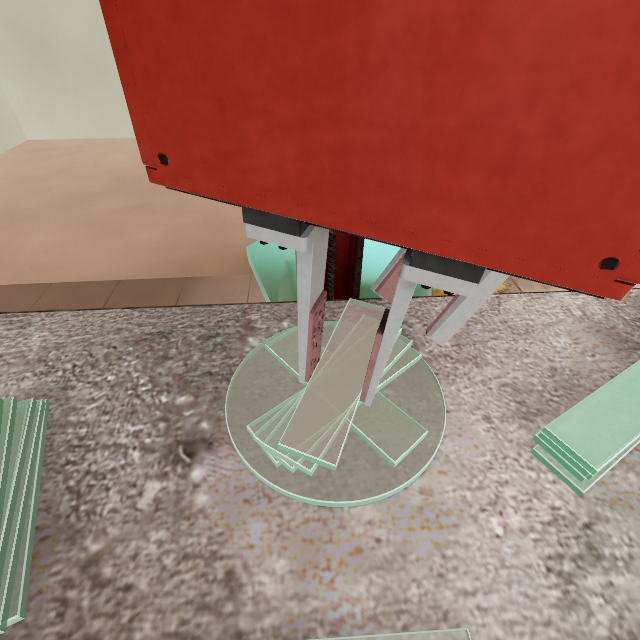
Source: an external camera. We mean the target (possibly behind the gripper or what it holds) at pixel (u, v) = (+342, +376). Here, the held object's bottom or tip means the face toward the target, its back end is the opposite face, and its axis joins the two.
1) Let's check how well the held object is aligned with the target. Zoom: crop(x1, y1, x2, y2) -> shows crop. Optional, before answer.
crop(150, 220, 480, 550)
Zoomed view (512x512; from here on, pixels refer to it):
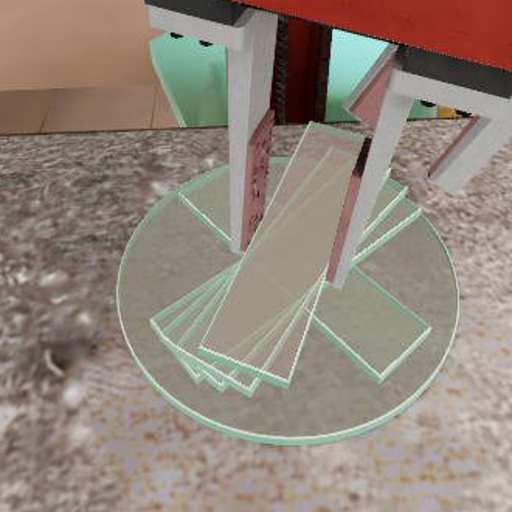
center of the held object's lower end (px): (300, 231)
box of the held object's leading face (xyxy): [198, 127, 371, 389]
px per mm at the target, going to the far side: 2.0
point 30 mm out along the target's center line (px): (301, 188)
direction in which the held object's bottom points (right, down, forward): [-0.07, 0.73, 0.68]
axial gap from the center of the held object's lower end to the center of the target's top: 7 mm
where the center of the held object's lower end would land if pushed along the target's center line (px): (299, 243)

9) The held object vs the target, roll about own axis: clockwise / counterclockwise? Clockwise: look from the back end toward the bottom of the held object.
counterclockwise

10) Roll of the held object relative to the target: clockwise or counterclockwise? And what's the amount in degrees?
counterclockwise, 11°

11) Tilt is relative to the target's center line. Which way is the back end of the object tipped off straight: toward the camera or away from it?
The back end is tipped toward the camera.

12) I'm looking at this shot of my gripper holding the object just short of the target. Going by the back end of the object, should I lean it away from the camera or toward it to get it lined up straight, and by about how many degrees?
Away from the camera, 2°

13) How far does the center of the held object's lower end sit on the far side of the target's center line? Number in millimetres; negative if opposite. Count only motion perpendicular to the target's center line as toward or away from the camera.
0

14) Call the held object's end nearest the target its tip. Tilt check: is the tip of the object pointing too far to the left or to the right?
left
